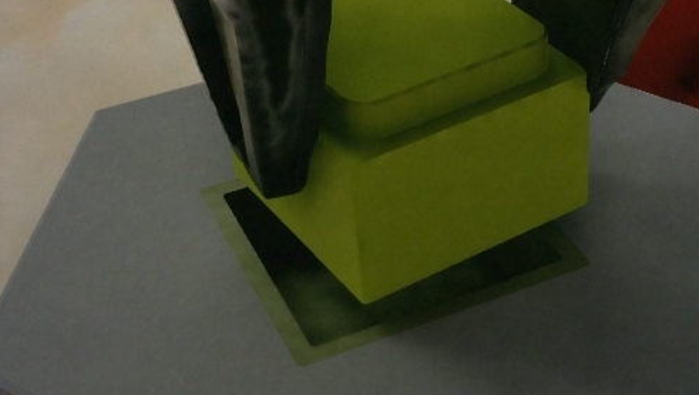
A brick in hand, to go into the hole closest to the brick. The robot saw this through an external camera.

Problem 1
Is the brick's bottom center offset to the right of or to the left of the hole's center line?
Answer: Right

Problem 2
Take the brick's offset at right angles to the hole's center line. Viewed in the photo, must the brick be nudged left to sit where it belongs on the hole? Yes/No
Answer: Yes

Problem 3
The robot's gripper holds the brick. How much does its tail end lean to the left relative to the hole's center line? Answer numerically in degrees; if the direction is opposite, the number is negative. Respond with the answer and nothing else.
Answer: 0

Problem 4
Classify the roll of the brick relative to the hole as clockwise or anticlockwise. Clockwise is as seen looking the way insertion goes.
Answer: Anticlockwise

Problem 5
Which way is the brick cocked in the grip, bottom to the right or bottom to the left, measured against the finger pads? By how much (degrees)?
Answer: 1 deg right

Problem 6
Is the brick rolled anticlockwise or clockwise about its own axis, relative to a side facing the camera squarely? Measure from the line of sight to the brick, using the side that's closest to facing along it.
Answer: Anticlockwise

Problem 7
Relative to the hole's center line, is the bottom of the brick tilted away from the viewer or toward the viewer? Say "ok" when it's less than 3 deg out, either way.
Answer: ok

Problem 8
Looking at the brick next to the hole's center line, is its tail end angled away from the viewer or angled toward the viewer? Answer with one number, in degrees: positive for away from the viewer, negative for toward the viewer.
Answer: +1

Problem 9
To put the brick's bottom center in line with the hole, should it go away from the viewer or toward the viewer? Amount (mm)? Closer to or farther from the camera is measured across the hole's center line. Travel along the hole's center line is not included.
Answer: 1.2 mm toward

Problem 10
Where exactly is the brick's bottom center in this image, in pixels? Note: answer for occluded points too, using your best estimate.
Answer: (409, 189)

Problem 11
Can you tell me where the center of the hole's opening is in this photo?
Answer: (387, 225)

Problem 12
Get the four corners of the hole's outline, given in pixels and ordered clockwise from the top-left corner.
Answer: (221, 194), (450, 126), (564, 259), (311, 347)

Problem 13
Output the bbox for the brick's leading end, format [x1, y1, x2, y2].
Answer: [234, 93, 589, 307]

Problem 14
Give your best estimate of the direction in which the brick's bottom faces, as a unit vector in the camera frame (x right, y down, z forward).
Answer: [0.00, 0.80, 0.60]

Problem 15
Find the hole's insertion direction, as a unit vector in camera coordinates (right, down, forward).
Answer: [0.01, 0.79, 0.61]

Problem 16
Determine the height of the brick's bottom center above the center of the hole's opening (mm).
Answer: 4.5

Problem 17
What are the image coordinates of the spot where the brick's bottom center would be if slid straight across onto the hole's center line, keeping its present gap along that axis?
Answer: (385, 197)

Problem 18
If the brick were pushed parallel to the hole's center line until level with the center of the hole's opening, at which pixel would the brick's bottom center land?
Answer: (411, 217)
